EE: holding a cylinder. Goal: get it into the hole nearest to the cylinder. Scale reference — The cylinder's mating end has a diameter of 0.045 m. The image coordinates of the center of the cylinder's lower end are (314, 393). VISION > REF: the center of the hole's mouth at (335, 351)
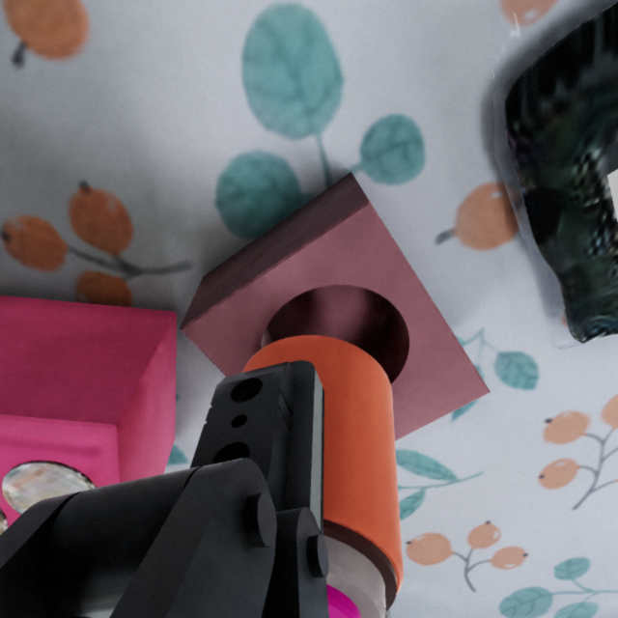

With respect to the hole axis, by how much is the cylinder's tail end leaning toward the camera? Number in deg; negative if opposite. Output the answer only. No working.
-4.3

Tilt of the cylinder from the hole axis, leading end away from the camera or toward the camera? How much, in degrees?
4.3 degrees toward

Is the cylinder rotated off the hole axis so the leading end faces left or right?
Right

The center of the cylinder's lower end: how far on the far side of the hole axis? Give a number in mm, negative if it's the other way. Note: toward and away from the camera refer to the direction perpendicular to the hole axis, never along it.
7

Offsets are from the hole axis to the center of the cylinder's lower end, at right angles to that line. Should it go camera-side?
Yes.

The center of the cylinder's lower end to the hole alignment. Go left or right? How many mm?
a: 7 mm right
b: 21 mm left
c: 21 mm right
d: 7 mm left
a

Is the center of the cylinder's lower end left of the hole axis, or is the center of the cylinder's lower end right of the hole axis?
Left
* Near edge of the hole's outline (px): (329, 284)
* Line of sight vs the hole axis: 33.6 degrees
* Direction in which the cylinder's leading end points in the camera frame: [0.12, -0.54, 0.83]
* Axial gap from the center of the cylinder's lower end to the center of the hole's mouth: 10 mm
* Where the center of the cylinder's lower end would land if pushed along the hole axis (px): (313, 372)
